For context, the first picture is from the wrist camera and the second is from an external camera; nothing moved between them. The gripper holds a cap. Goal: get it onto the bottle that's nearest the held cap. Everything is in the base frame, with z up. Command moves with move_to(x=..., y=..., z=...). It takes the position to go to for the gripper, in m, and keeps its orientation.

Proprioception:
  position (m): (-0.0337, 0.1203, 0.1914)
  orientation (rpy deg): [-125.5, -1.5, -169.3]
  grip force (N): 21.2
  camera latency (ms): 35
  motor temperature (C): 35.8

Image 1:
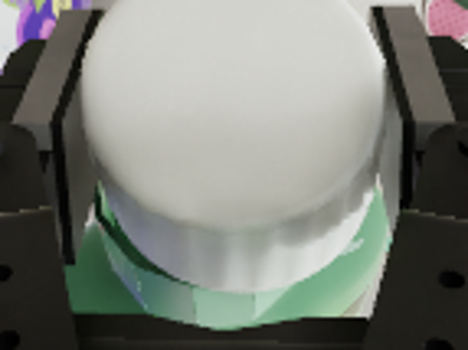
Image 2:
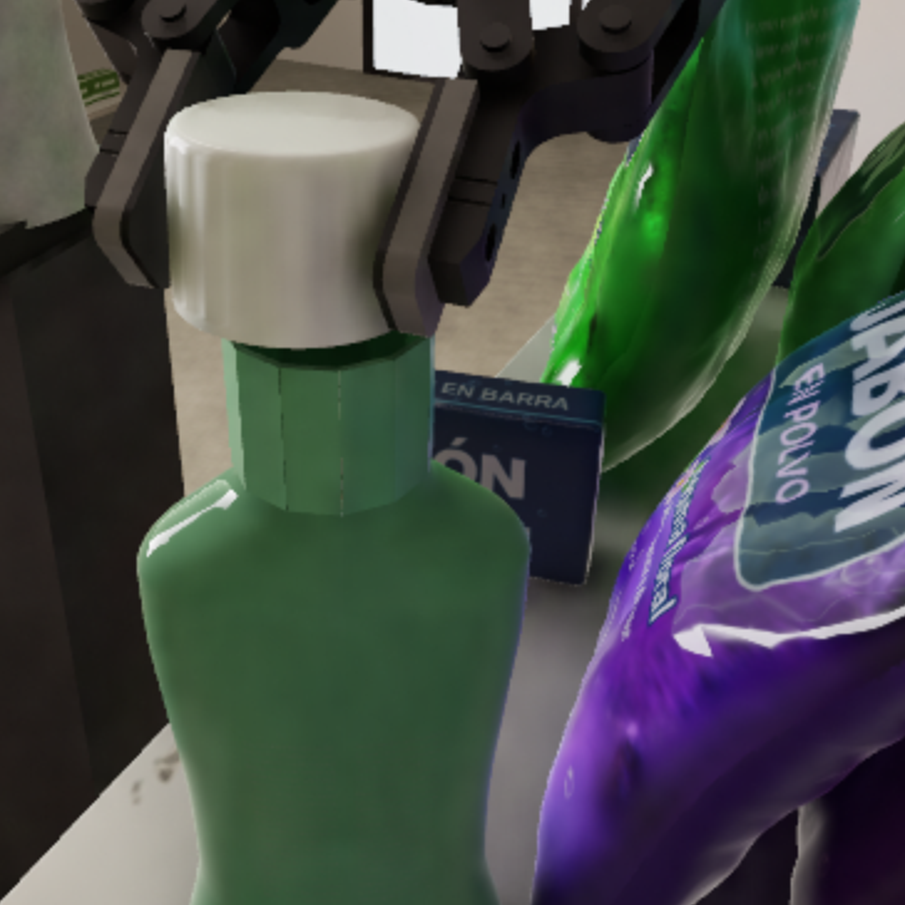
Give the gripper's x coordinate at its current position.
-0.0337 m
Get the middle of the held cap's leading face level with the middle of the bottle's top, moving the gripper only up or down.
move_to(x=-0.0337, y=0.1203, z=0.1882)
